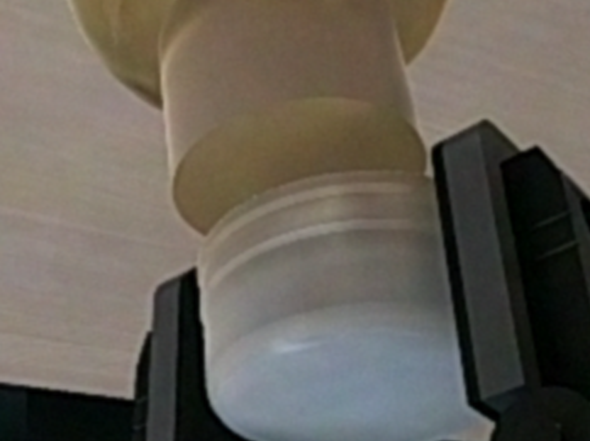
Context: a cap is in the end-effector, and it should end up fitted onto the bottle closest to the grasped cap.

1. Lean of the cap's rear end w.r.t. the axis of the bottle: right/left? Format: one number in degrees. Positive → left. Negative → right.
4
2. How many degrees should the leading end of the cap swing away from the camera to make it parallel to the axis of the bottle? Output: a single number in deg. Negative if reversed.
0
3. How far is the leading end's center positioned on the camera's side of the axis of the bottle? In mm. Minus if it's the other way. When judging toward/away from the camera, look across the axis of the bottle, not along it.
-4
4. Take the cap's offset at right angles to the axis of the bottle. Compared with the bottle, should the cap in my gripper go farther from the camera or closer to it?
It should go closer to the camera.
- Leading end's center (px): [350, 259]
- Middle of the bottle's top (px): [300, 181]
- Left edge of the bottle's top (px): [173, 205]
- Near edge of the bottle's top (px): [283, 100]
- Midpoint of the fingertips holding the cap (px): [351, 269]
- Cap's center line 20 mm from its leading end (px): [365, 395]
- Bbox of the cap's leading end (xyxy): [196, 168, 505, 331]
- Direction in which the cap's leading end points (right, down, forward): [-0.05, -0.85, 0.53]
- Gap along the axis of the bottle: 11 mm
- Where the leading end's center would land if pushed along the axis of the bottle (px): [336, 189]
